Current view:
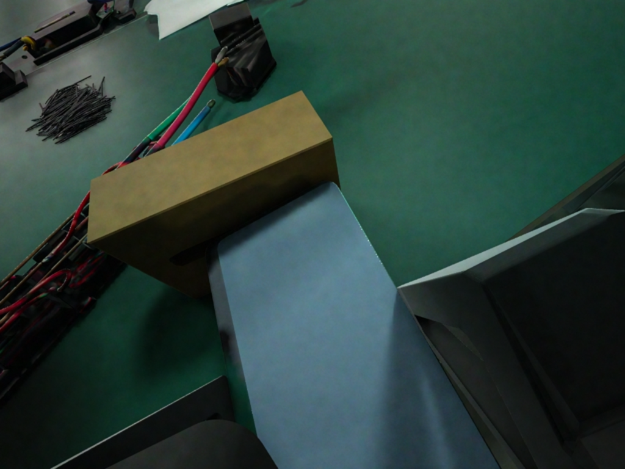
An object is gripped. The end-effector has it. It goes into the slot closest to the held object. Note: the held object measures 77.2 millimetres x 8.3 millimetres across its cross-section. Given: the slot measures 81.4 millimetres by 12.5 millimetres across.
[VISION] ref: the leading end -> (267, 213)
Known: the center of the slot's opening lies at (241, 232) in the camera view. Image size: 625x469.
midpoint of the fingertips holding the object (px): (316, 346)
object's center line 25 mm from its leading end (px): (281, 252)
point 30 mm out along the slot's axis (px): (256, 280)
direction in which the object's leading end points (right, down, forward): [-0.35, -0.77, 0.53]
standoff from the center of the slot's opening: 0.0 cm
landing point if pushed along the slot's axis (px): (267, 213)
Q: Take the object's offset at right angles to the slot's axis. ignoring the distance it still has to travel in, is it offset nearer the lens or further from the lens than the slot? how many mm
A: nearer the lens, 10 mm
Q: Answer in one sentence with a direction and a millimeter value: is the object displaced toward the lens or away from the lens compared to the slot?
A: It is displaced 10 mm toward the lens.
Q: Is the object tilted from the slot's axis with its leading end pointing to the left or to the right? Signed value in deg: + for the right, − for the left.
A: 0.5
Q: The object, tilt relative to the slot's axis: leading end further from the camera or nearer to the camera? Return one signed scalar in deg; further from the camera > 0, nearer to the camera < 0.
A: 0.8
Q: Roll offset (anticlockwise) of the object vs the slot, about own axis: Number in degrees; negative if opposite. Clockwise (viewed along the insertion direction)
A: 8.3
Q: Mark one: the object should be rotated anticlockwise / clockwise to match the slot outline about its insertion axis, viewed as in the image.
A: clockwise
